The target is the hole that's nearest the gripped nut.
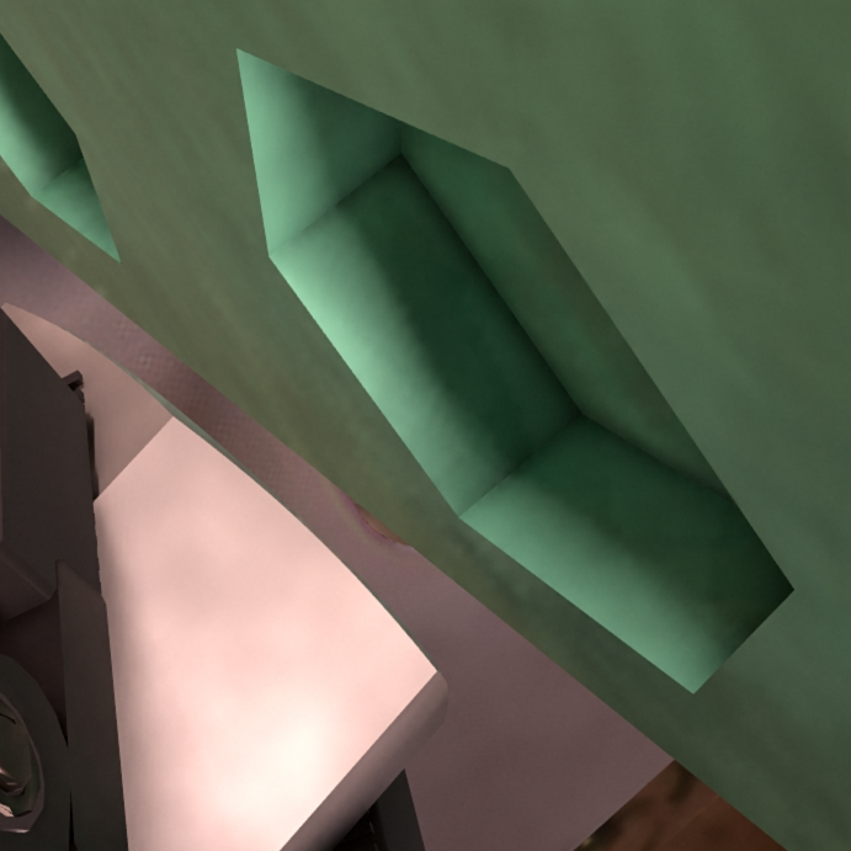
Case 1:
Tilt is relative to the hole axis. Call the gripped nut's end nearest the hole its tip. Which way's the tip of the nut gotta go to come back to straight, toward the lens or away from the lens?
Away
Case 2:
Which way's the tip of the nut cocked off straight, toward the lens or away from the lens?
Toward
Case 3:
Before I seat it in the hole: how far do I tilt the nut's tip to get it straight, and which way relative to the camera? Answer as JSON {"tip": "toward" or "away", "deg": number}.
{"tip": "away", "deg": 2}
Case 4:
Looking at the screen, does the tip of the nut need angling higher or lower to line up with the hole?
Lower
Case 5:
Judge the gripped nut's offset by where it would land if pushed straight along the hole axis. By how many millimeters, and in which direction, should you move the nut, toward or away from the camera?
13.1 mm toward the camera
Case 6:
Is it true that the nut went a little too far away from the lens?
Yes
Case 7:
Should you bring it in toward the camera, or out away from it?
In toward the camera
